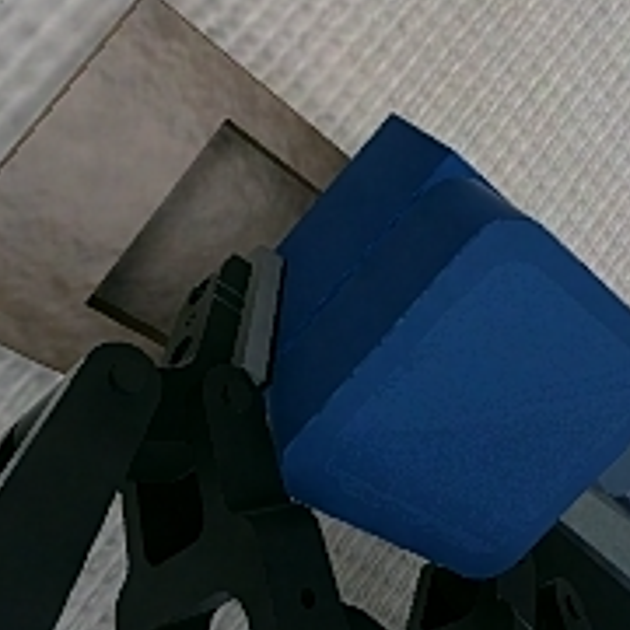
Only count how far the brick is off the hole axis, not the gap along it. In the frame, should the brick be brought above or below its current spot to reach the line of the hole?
Below
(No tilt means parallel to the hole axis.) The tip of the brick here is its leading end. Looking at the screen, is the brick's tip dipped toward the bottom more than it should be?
No
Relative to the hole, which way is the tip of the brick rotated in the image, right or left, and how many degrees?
Right, 9.5 degrees
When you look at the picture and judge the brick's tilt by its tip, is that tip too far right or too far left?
The tip is too far right.
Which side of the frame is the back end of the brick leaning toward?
Left
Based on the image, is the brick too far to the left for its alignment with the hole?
No
